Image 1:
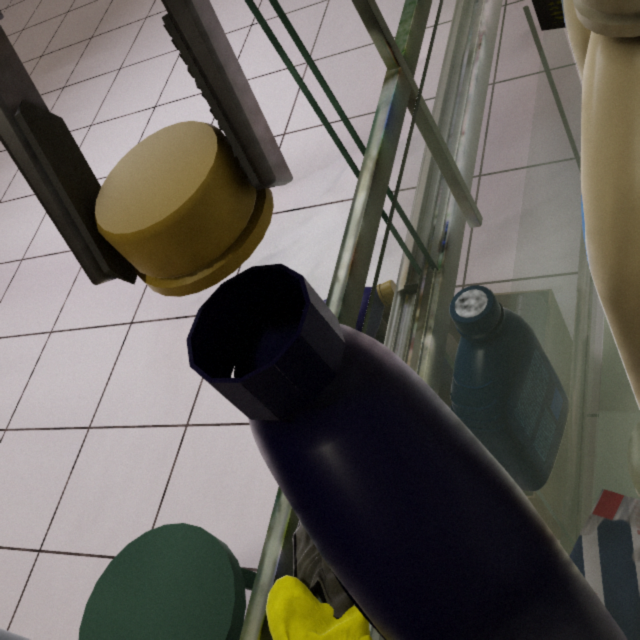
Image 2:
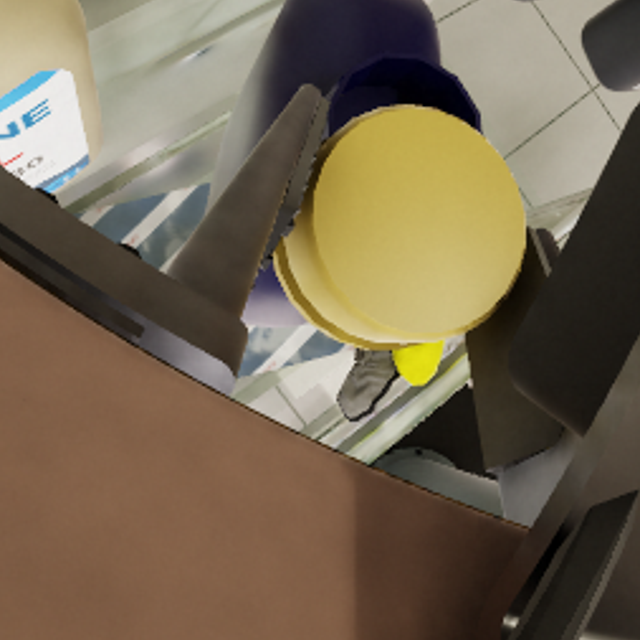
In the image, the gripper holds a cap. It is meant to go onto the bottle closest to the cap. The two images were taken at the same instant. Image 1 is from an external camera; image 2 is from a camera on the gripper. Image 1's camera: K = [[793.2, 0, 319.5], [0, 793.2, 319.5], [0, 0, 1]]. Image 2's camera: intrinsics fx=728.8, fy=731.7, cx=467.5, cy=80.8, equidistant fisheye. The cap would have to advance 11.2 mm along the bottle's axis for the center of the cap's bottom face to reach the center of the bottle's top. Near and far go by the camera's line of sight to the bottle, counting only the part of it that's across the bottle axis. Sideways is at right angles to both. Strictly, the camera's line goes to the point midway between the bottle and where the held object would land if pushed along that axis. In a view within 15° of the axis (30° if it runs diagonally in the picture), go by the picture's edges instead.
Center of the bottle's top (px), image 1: [246, 320]
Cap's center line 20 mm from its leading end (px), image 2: [414, 223]
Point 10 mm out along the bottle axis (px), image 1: [226, 300]
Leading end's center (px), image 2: [379, 238]
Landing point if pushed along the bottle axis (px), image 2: [363, 245]
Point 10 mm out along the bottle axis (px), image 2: [424, 118]
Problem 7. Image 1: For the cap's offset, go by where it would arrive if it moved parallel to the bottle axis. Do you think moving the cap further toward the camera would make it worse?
No
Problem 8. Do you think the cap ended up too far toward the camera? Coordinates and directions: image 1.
No
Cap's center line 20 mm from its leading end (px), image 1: [165, 186]
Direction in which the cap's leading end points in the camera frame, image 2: [-0.43, 0.34, 0.84]
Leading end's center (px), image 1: [205, 232]
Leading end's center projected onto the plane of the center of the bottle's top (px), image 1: [226, 255]
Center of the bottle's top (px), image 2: [408, 130]
